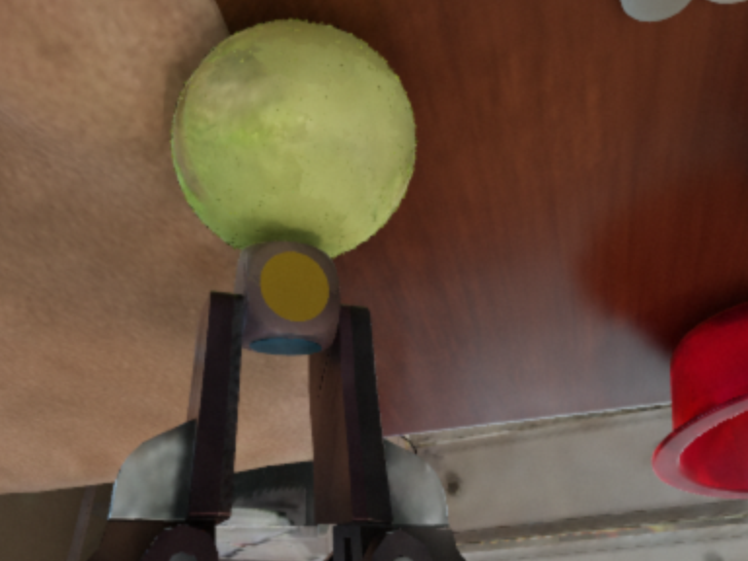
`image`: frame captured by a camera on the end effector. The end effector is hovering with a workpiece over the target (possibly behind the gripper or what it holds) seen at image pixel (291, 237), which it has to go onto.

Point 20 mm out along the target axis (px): (290, 317)
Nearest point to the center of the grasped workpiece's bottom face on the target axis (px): (291, 248)
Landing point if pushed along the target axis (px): (283, 244)
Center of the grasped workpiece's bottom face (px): (283, 256)
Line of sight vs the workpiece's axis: 69°
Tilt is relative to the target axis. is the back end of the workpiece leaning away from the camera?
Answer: yes
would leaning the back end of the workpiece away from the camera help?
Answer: no
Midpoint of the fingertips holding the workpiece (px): (280, 312)
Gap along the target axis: 3 mm
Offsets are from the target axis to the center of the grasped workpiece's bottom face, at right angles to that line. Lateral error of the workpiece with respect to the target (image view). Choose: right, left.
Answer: Left
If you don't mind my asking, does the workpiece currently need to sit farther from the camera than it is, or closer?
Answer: closer
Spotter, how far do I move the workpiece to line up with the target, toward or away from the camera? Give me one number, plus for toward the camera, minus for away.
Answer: +3 mm
